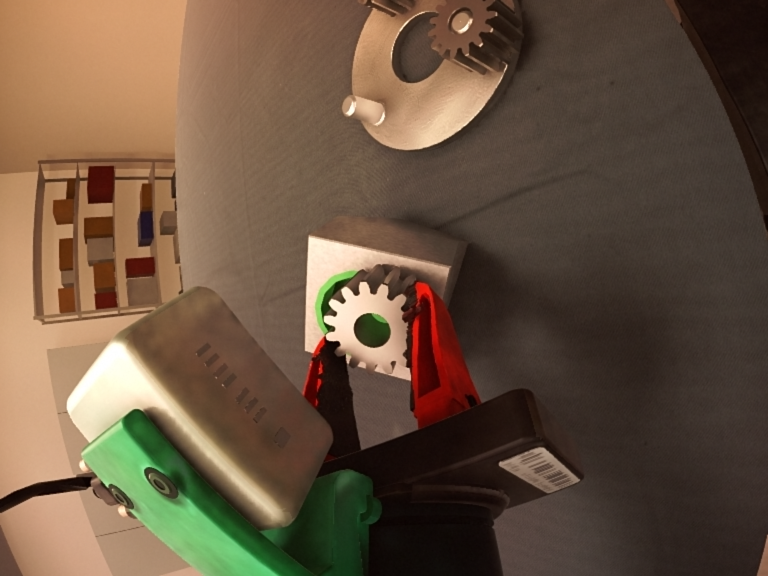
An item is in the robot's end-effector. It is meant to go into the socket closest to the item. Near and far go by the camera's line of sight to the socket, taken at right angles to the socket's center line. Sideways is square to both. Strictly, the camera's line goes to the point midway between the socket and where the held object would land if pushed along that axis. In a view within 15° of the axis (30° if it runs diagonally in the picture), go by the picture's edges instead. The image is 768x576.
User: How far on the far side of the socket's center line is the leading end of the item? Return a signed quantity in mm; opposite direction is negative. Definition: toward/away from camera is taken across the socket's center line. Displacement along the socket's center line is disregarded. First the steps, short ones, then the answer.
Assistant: Leading end at [385, 307], socket at [361, 318]
Gap along the axis ≈ 3.1 mm
Pushed straight in, it lands at [387, 304]
Its miss has a component of 24.9 px closer to the camera
Scale that way ≈ 1.74 px/mm
Offset = 24.9 / 1.74 = 14.3 mm
Final answer: -14.3
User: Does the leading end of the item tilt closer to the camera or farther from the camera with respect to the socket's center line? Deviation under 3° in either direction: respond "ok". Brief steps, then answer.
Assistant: Leading end at [385, 307]
20 mm back along its center line: [375, 325]
If it were straight, that would be at [373, 329]
The difference has a component of 4.4 px closer to the camera
At about 1.95 px/mm, that's 4.4 / 1.95 = 2.3 mm
Its rear end leans asin(2.3 / 20) = 7° that way, so its leading end points farther from the camera
Final answer: Farther
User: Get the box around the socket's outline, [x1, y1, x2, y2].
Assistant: [320, 277, 405, 355]
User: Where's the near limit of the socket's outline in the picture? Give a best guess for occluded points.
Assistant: [382, 284]
